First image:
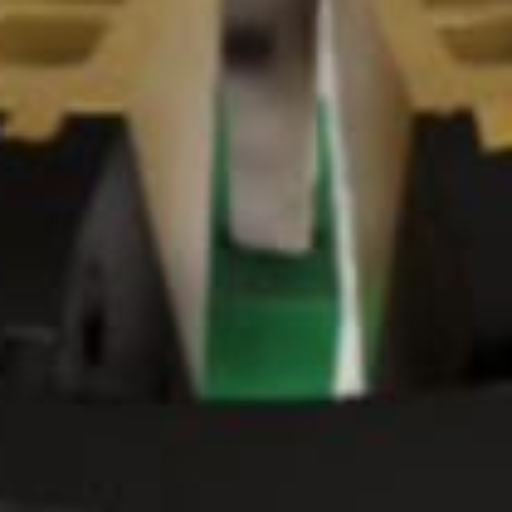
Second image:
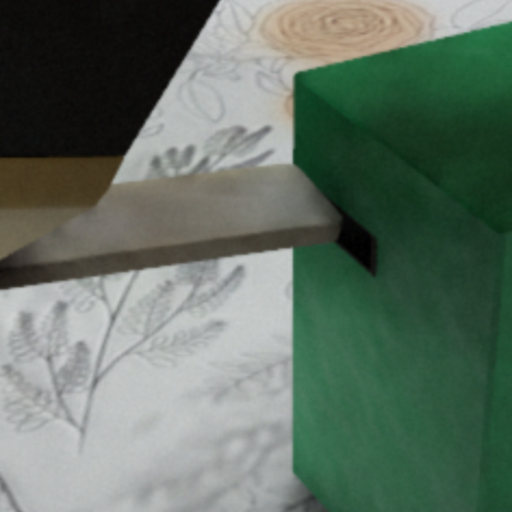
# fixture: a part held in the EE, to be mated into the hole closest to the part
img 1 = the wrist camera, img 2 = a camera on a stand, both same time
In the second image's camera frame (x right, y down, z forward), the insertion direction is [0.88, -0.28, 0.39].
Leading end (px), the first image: (271, 244)
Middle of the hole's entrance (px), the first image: (270, 238)
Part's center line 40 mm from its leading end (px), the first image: (270, 78)
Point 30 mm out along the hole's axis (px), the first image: (273, 107)
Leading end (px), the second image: (319, 200)
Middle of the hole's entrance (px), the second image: (339, 226)
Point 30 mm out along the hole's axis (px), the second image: (122, 286)
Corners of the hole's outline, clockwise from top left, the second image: (308, 184), (371, 237), (370, 270), (308, 216)
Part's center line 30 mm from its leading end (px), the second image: (100, 229)
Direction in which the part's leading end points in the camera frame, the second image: [0.86, -0.17, 0.48]
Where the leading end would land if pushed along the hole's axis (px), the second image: (339, 195)
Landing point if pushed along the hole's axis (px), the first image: (271, 255)
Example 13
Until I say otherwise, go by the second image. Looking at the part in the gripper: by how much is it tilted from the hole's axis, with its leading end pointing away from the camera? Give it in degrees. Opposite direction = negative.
+5
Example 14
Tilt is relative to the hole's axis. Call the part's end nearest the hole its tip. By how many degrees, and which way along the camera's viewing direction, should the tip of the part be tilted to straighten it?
5° toward the camera
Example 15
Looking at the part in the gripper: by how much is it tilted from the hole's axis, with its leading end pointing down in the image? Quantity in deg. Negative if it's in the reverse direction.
+6
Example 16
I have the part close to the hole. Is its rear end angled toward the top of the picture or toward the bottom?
Top
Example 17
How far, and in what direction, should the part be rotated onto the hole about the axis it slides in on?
9 degrees counterclockwise
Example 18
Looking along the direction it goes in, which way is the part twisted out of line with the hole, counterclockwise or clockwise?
It's twisted 9° clockwise out of line.
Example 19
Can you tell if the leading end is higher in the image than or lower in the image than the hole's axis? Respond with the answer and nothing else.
Higher
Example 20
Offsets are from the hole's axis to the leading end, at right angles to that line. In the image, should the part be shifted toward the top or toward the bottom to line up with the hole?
Toward the bottom
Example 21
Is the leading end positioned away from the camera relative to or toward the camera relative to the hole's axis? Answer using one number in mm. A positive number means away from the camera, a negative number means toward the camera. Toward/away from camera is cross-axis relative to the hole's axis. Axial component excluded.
-2.3
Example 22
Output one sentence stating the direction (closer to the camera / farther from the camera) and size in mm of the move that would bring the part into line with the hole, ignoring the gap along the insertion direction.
Move it 2.3 mm farther from the camera.
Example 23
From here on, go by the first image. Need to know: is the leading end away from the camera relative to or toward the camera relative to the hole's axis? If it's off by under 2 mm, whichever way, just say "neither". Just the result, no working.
Toward
